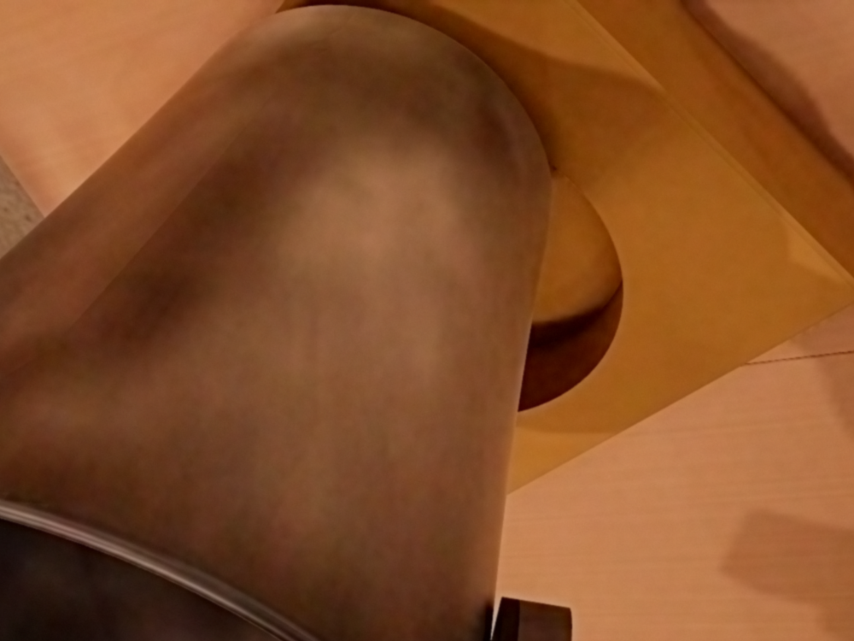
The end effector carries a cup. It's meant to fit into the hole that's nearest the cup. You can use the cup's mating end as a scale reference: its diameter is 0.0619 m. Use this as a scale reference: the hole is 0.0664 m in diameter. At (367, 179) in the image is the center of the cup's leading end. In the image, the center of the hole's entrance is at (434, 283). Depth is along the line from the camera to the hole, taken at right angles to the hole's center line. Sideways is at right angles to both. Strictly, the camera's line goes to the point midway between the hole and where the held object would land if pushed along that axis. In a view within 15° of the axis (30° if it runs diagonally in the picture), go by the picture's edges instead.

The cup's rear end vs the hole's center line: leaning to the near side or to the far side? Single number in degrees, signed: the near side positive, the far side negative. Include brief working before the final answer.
Leading end at (367, 179)
50 mm back along its center line: (254, 397)
If it were straight, that would be at (250, 392)
The difference has a component of 2.8 px to the far side
At about 5.18 px/mm, that's 2.8 / 5.18 = 0.5 mm
Its rear end leans asin(0.5 / 50) = 1° that way, so its leading end points to the near side
=> -1
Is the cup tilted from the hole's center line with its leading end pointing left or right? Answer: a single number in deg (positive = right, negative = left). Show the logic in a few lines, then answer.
Leading end at (367, 179)
50 mm back along its center line: (254, 397)
If it were straight, that would be at (250, 392)
The difference has a component of 5.7 px right
At about 8.12 px/mm, that's 5.7 / 8.12 = 0.7 mm
Its rear end leans asin(0.7 / 50) = 1° that way, so its leading end points left
=> -1
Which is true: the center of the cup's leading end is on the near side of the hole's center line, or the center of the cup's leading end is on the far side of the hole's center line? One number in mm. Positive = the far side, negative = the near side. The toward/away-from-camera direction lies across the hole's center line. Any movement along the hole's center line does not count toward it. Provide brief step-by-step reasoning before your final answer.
Leading end at (367, 179), hole at (434, 283)
Gap along the axis ≈ 4.5 mm
Pushed straight in, it lands at (375, 164)
Its miss has a component of 82.3 px to the near side
Scale that way ≈ 4.62 px/mm
Offset = 82.3 / 4.62 = 17.8 mm
=> -17.8
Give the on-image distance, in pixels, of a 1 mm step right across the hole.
5.6
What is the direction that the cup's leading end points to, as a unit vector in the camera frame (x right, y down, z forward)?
[0.23, -0.65, 0.72]
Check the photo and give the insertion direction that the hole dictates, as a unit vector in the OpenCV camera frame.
[0.24, -0.64, 0.73]
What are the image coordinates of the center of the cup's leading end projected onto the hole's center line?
(428, 299)
